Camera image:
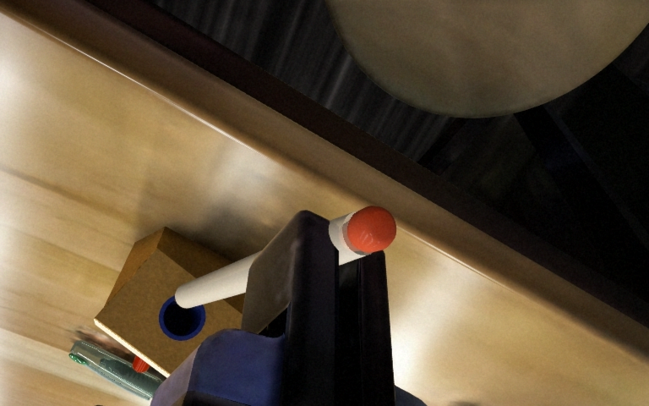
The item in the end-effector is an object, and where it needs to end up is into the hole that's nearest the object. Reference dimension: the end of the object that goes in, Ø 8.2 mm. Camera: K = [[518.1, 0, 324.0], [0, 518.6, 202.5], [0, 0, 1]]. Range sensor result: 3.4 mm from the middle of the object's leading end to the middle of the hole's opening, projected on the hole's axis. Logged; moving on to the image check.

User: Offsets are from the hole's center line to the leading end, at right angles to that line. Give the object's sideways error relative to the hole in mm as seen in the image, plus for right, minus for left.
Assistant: -3.6 mm

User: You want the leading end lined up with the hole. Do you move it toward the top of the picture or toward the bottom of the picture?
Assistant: Down

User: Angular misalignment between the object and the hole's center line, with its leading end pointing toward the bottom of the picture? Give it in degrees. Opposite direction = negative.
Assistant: 0

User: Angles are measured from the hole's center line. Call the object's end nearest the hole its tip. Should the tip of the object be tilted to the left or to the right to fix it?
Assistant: The tip should be tilted to the right.
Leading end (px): [174, 300]
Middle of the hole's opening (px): [182, 316]
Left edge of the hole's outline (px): [163, 316]
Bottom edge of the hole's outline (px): [181, 336]
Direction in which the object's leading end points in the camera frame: [-0.50, 0.25, 0.83]
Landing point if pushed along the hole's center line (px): [173, 301]
